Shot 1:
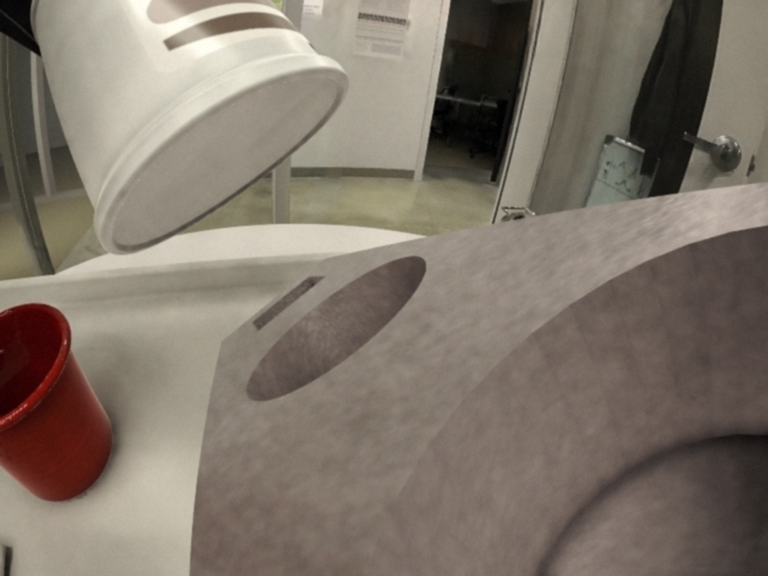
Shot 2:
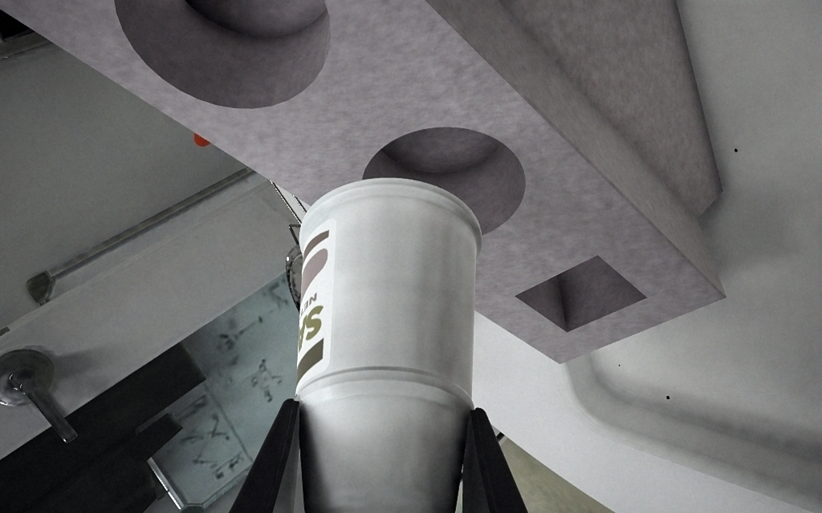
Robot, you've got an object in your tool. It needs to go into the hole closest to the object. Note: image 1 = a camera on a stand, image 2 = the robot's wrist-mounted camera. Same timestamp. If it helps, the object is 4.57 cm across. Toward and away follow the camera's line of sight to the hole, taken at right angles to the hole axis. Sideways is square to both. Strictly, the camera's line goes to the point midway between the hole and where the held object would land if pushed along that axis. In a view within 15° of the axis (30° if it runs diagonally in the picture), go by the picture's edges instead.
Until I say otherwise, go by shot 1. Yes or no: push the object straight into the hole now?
No. Move the object 23.4 mm farther from the camera. Then guide it straight in.

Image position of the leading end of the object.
[230, 169]

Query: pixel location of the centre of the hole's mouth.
[331, 321]

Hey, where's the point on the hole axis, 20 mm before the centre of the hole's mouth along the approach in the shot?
[278, 251]

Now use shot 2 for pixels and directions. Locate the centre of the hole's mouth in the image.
[443, 191]

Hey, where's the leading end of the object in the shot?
[391, 240]

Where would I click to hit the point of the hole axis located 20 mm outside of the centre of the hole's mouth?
[445, 240]

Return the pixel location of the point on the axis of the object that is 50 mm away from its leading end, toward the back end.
[385, 428]

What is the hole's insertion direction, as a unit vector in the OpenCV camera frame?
[0.00, -0.78, 0.63]

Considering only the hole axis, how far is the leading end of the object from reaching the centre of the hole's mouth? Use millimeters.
35.4 mm

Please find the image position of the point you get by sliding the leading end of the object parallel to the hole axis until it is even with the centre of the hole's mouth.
[393, 146]

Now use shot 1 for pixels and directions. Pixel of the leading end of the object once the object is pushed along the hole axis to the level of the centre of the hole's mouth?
[358, 344]

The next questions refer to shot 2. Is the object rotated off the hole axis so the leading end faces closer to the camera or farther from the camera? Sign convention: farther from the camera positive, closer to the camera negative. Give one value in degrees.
-1

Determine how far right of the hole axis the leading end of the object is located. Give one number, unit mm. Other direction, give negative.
-14.6

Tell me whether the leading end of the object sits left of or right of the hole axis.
left
